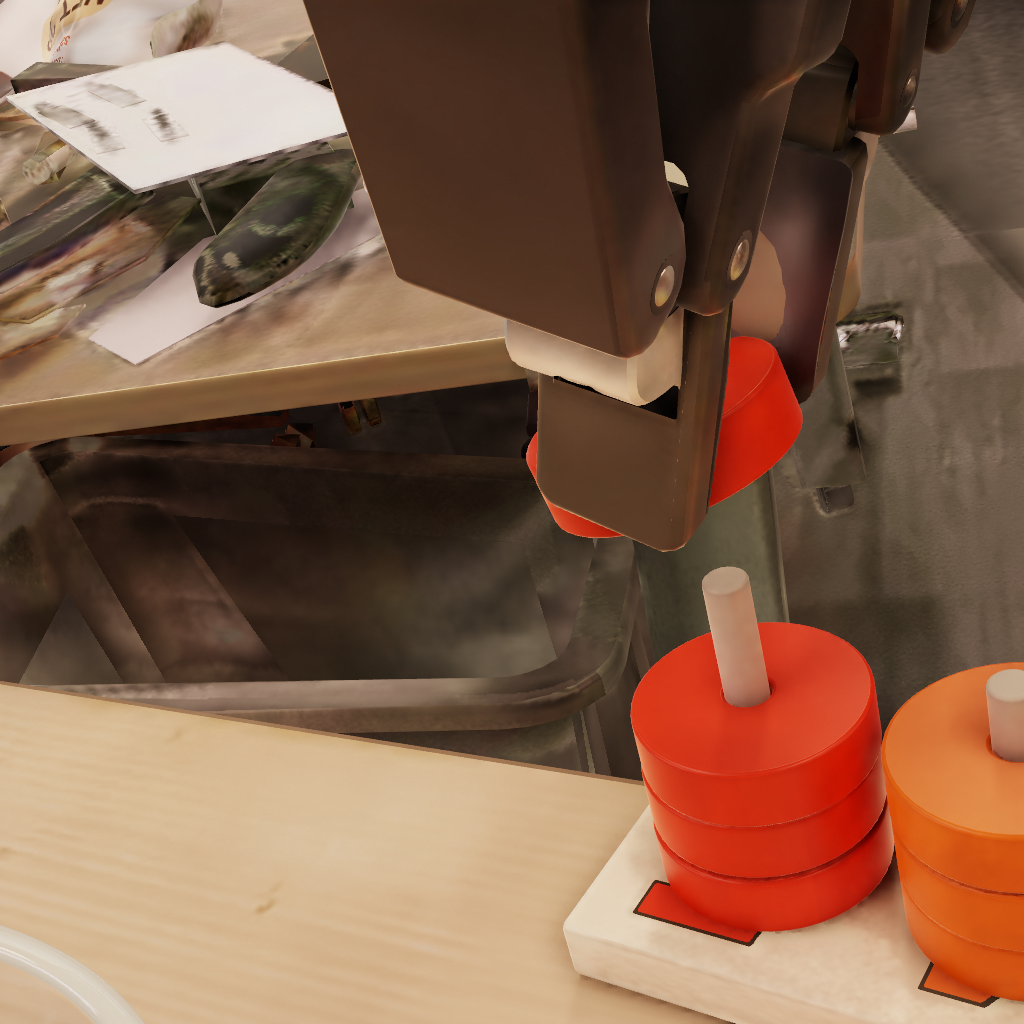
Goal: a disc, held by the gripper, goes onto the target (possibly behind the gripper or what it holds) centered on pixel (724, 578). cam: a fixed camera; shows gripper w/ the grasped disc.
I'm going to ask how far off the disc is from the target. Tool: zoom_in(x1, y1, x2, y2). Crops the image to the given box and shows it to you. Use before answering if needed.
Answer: zoom_in(490, 300, 960, 770)
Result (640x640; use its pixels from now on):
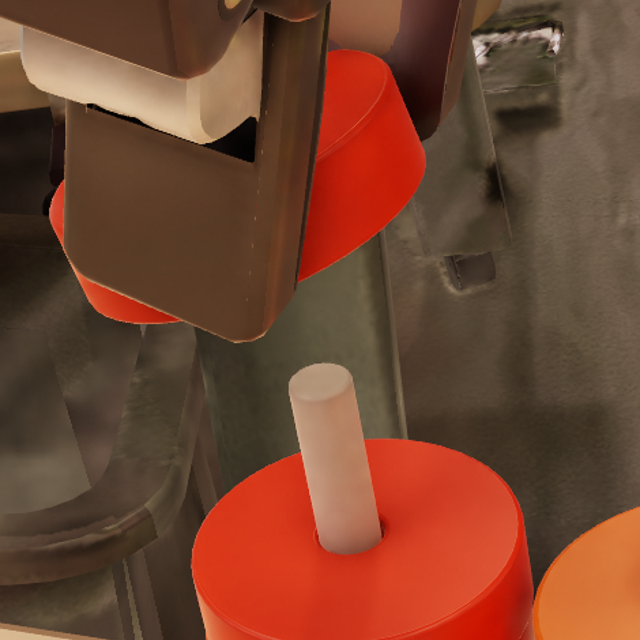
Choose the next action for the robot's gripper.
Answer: Swing the disc's upper end 12° right and 7° to the near side, pivoting on its lower end. Move the disc 3.4 mm right and 1.3 mm to the far side. Then guide it straight on.
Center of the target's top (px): (319,379)
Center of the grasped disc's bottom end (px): (254,225)
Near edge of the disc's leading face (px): (263,300)
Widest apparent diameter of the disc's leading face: 366 px
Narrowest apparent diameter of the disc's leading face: 134 px
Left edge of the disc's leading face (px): (88,293)
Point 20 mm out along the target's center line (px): (287,217)
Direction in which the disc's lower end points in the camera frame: [0.42, 0.84, 0.35]
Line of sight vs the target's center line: 56°
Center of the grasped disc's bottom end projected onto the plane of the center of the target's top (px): (289,392)
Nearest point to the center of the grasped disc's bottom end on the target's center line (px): (286,212)
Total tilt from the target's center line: 14°
